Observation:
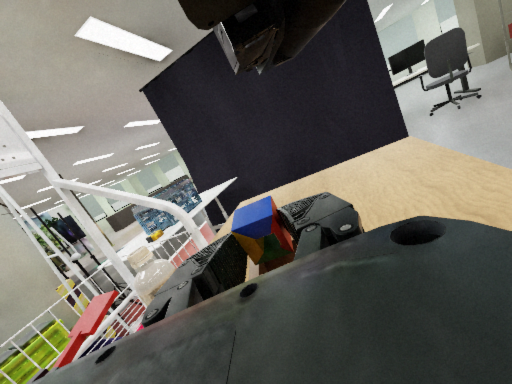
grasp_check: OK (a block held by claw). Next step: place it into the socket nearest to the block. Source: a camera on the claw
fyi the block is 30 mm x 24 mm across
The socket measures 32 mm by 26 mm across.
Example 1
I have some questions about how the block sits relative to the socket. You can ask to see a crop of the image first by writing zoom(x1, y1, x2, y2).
zoom(210, 180, 330, 300)
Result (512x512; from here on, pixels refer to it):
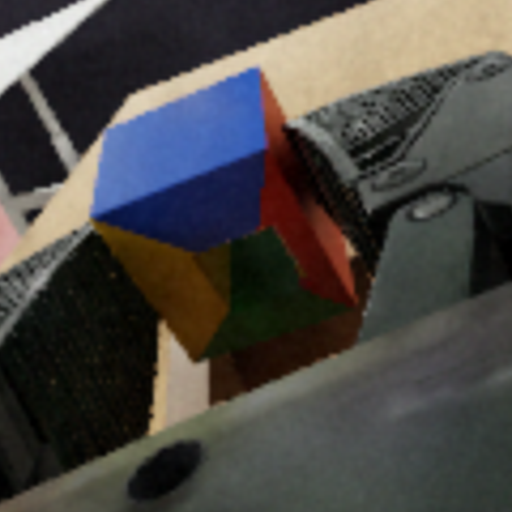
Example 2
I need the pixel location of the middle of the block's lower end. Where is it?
(269, 286)
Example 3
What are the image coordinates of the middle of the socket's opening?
(290, 324)
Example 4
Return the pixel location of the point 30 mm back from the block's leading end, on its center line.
(194, 164)
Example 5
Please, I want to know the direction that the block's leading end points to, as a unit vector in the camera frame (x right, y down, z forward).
[0.45, 0.78, 0.44]
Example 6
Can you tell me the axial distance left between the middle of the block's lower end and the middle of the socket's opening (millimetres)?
5.8 mm
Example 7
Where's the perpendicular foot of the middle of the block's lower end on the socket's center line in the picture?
(275, 298)
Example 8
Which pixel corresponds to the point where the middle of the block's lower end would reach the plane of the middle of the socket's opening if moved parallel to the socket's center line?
(283, 312)
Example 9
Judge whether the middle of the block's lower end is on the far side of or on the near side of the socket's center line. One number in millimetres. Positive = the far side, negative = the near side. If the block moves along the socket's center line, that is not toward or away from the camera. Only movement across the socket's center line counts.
+4.6
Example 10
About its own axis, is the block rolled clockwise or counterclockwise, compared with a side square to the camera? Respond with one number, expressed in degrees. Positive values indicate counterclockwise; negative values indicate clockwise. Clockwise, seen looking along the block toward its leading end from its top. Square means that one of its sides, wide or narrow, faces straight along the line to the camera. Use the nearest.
-19
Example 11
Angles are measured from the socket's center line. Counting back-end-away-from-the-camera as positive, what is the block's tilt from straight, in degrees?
-12 degrees
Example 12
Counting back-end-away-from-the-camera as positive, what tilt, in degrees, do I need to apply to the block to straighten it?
12 degrees
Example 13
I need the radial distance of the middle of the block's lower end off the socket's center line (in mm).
4.6 mm
